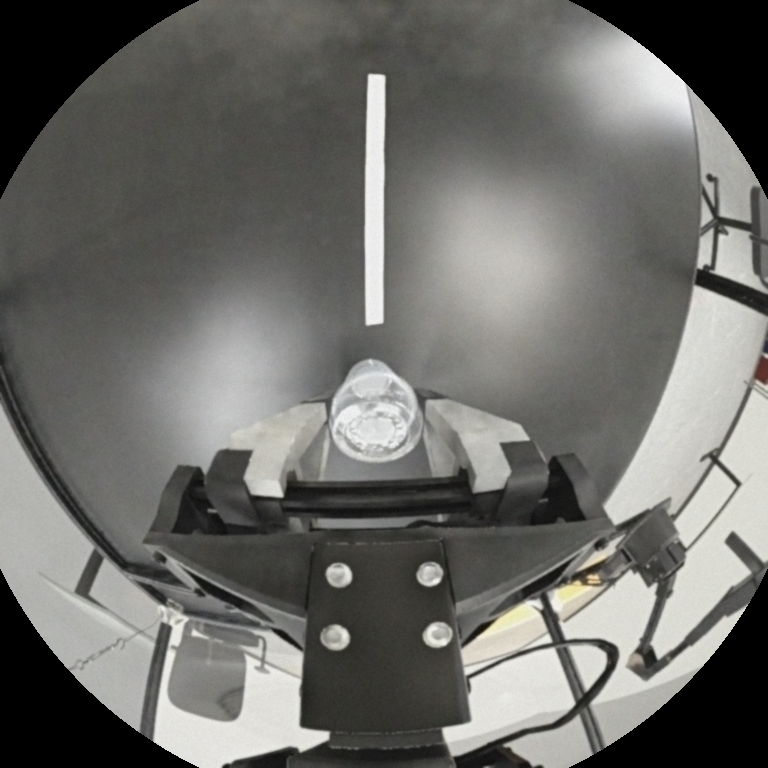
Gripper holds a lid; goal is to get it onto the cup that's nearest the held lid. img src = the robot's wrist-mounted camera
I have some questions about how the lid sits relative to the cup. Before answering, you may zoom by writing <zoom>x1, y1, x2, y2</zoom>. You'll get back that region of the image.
<zoom>310, 340, 460, 490</zoom>
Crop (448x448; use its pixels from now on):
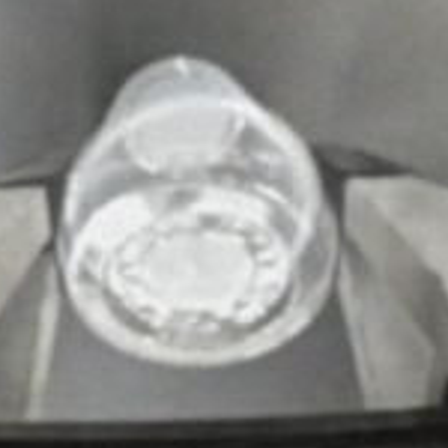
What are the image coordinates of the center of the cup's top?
[193, 213]
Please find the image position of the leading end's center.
[198, 251]
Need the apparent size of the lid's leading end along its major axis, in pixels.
280 px
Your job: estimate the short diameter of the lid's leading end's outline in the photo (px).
204 px
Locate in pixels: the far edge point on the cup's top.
[208, 312]
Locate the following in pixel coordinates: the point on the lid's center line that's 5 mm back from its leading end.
[198, 272]
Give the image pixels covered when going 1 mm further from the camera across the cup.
5.0
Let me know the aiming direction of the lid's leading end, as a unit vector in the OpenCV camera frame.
[-0.04, -0.58, 0.81]
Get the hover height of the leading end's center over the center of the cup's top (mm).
4 mm
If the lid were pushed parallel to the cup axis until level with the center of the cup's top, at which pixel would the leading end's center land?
[196, 236]
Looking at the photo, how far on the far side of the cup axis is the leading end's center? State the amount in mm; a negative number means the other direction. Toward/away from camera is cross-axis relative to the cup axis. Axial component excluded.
+5
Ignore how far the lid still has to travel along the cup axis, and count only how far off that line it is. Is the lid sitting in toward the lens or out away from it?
out
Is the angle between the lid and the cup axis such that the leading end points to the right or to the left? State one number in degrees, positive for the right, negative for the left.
+5
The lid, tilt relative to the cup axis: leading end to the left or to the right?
right
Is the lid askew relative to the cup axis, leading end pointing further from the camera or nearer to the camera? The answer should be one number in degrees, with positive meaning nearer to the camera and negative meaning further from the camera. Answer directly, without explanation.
+8
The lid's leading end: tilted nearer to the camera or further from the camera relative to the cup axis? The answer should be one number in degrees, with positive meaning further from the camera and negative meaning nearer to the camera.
-8
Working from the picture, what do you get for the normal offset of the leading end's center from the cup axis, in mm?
5 mm
